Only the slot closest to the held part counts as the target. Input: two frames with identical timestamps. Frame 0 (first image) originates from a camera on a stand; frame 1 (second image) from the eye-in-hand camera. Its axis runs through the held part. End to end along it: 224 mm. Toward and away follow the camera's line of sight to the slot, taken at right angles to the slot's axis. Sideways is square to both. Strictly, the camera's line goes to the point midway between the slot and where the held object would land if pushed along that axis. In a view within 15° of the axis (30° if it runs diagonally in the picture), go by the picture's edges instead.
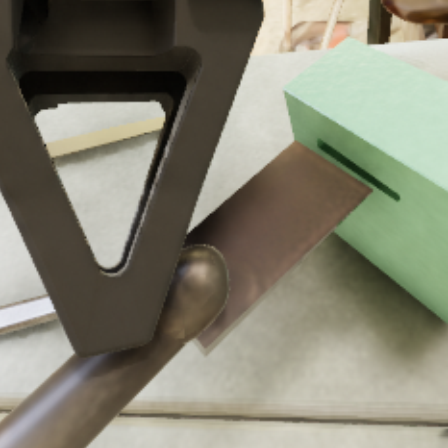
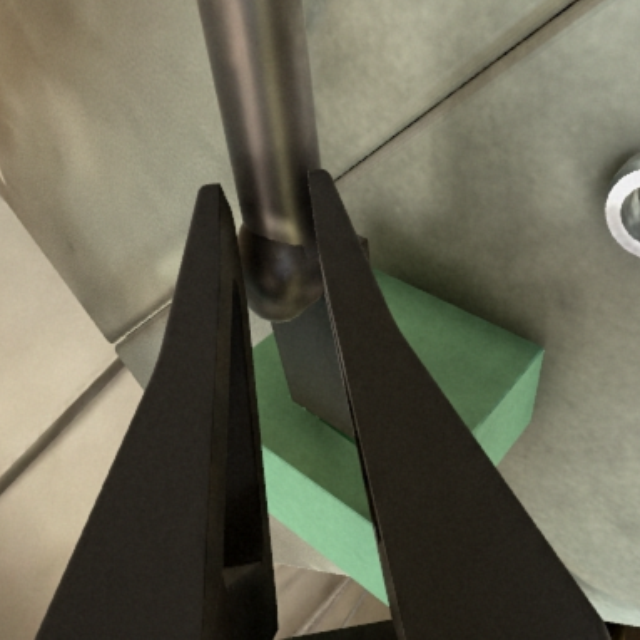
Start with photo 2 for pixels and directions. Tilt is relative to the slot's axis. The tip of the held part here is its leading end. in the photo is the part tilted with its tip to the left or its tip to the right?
right
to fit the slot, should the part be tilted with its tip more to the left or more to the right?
left
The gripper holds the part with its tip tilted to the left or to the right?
The tip is tilted to the right.
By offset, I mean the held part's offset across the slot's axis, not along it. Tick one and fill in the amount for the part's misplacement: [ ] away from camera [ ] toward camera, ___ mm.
Toward camera, 5.9 mm
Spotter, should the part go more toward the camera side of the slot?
No
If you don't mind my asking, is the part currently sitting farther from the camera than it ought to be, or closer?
closer
